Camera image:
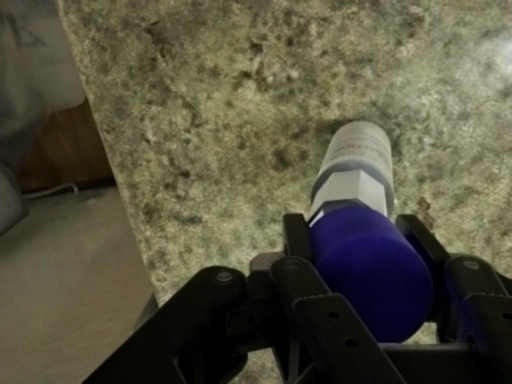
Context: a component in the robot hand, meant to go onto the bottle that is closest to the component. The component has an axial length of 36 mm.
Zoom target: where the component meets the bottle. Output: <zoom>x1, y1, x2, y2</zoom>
<zoom>240, 170, 440, 370</zoom>
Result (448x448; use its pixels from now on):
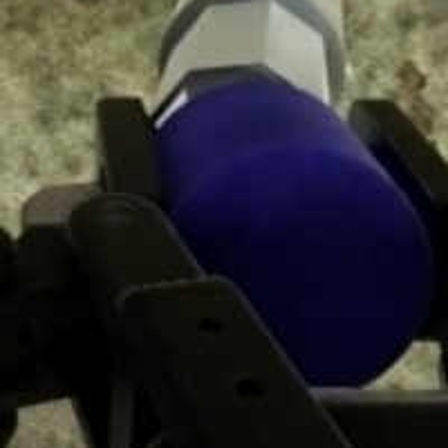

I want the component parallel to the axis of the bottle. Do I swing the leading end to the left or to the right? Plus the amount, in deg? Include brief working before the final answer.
Leading end at (249, 190)
30 mm back along its center line: (294, 279)
If it were straight, that would be at (237, 298)
The difference has a component of 53.6 px to the right
At about 7.91 px/mm, that's 53.6 / 7.91 = 6.8 mm
Its tail end leans asin(6.8 / 30) = 13° that way, so its leading end points to the left
=> Right, 13°

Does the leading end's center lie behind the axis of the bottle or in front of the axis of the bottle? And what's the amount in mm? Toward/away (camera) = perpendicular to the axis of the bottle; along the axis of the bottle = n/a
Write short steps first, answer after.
Leading end at (249, 190), bottle at (236, 146)
Gap along the axis ≈ 7.4 mm
Pushed straight on, it lands at (252, 168)
Its miss has a component of 19.9 px away from the viewer
Scale that way ≈ 5.46 px/mm
Offset = 19.9 / 5.46 = 3.6 mm
=> Behind, 3.6 mm

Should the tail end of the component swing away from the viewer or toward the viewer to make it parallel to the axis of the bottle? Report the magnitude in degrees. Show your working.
Leading end at (249, 190)
30 mm back along its center line: (294, 279)
If it were straight, that would be at (237, 298)
The difference has a component of 24.7 px toward the viewer
At about 6.52 px/mm, that's 24.7 / 6.52 = 3.8 mm
Its tail end leans asin(3.8 / 30) = 7° that way, so its leading end points away from the viewer
=> Away, 7°

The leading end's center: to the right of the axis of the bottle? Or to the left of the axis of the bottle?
Right

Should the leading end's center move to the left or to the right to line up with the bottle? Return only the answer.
Left
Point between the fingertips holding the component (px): (238, 151)
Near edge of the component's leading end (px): (261, 80)
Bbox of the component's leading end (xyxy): [135, 80, 364, 294]
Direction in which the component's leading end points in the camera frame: [0.01, -0.25, 0.97]
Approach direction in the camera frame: [0.24, -0.35, 0.90]
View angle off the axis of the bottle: 26°
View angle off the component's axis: 25°
